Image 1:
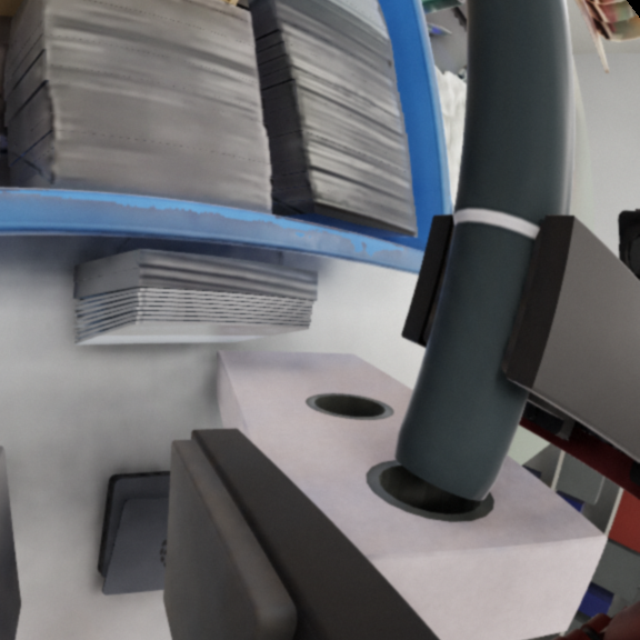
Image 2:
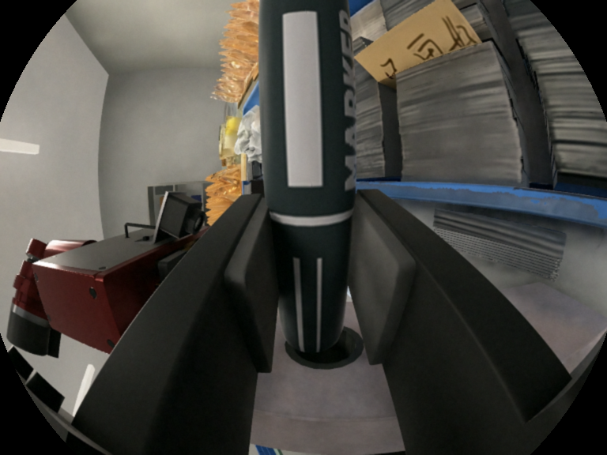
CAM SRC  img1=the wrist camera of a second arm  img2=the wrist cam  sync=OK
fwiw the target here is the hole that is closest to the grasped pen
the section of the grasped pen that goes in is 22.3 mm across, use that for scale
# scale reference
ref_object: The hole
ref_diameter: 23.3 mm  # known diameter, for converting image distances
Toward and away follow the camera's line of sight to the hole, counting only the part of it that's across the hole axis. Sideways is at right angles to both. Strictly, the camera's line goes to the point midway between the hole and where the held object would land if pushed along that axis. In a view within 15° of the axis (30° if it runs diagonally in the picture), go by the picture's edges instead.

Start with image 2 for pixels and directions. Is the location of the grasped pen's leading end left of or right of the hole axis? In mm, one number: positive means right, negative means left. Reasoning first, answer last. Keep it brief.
Leading end at (312, 330), hole at (324, 343)
Gap along the axis ≈ 4.7 mm
Pushed straight in, it lands at (312, 340)
Its miss has a component of 12.3 px left
Scale that way ≈ 2.67 px/mm
Offset = 12.3 / 2.67 = 4.6 mm
Answer: -4.6

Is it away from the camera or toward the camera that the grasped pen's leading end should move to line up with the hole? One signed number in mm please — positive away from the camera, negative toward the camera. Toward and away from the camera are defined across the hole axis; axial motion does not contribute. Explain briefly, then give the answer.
Image 2: leading end at (312, 330), hole at (324, 343)
Image 1: leading end at (439, 475), hole at (430, 487)
Let g be the gap along the axis, d the offset away from image 2's camera, and s the offset to the right in image 2
s ≈ -4.6 mm
In image 2 it looks 4.7 mm out along the axis: 0.8 g + 0.6 d + 0.02 s = 4.7
In image 1 it looks 2.6 mm out along the axis: 0.93 g - 0.23 d + 0.3 s = 2.6
Solving: g = 4.7 mm, d = 1.7 mm
Answer: -1.7

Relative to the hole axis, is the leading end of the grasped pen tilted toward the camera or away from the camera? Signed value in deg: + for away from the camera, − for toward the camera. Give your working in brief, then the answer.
If it were straight, the grasped pen would be seen about 56° from end-on
It's seen about 42° from end-on
Its rear end leans 56 - 42 = 14° toward the camera, so its leading end points away from the camera
Answer: 14
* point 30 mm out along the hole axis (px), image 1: (453, 340)
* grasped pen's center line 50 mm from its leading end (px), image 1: (510, 224)
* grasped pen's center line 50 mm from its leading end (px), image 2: (309, 195)
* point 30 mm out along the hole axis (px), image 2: (325, 268)
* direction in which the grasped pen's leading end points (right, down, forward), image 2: [0.03, 0.93, 0.37]
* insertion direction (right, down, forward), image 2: [0.02, 0.99, 0.12]
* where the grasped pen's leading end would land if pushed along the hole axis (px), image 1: (434, 497)

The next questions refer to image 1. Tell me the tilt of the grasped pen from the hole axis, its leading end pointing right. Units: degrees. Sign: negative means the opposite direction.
-11

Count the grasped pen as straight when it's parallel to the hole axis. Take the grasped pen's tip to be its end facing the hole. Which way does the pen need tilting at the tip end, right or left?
Right
